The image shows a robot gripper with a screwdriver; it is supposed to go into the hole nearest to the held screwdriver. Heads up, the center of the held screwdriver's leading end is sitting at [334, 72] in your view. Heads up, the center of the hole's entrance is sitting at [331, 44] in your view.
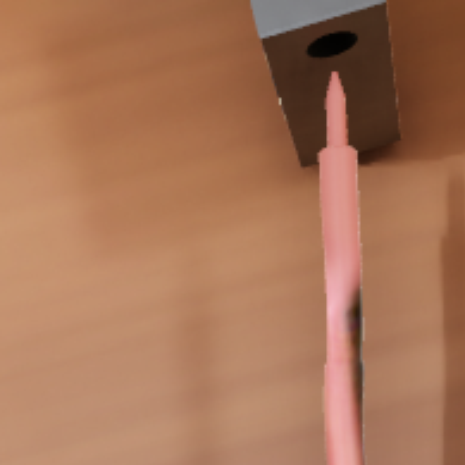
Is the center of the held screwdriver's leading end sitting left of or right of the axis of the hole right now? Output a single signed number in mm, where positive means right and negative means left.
-1
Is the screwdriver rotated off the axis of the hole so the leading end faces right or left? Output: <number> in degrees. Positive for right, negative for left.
+10
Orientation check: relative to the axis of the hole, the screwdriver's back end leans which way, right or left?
Left
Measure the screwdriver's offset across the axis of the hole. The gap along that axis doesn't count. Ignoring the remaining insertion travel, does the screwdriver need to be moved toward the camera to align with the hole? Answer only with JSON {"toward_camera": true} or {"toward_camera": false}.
{"toward_camera": true}
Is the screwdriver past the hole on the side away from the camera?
Yes
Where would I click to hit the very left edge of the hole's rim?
[306, 52]
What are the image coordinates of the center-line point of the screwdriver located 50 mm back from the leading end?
[354, 403]
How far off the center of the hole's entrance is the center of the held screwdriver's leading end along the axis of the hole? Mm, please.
3 mm
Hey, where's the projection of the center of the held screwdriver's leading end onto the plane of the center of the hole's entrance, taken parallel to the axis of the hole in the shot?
[330, 55]
